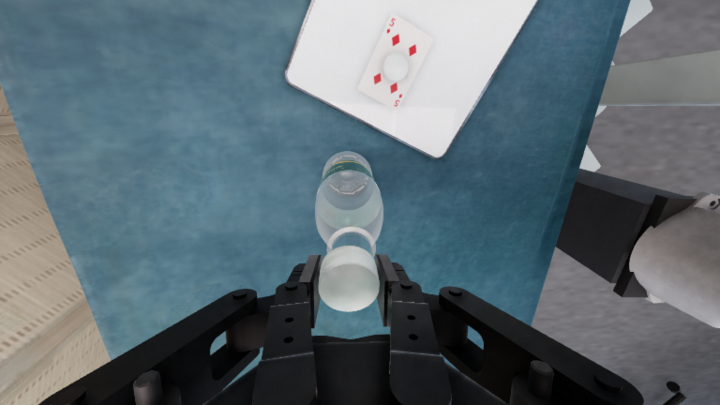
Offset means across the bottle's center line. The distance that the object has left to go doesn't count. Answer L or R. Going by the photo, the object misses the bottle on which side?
L
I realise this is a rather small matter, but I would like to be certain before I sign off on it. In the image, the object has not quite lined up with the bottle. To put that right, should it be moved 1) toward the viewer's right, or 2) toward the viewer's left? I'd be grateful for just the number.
1
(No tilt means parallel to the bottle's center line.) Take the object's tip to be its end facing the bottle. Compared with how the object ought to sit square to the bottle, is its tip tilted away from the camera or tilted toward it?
Toward it
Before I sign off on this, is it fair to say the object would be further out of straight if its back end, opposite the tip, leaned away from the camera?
Yes
